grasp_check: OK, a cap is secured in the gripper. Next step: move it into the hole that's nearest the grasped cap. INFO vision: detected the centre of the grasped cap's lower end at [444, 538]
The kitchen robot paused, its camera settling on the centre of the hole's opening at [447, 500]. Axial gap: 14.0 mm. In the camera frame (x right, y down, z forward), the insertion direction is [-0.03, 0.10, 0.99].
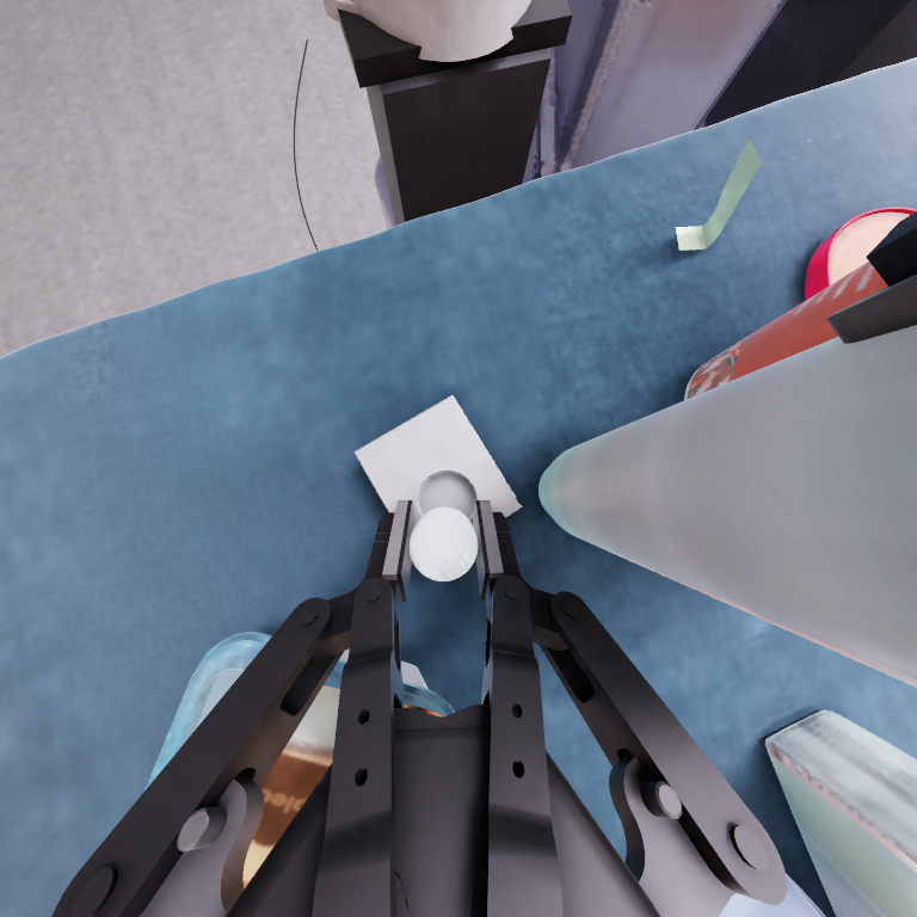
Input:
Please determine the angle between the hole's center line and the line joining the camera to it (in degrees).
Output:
3°
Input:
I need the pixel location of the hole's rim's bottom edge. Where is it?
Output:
[447, 531]
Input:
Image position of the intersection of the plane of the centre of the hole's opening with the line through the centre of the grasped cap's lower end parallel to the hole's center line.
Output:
[444, 533]
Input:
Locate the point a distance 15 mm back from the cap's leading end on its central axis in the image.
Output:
[443, 545]
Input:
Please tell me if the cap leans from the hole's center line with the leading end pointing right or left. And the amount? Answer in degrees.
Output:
Left, 1°
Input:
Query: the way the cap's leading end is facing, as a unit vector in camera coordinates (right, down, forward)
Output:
[-0.04, 0.10, 0.99]
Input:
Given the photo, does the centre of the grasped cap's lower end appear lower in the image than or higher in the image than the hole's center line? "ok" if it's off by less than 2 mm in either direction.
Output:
Lower
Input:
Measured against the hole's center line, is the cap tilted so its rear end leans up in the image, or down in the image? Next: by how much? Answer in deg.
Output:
0°
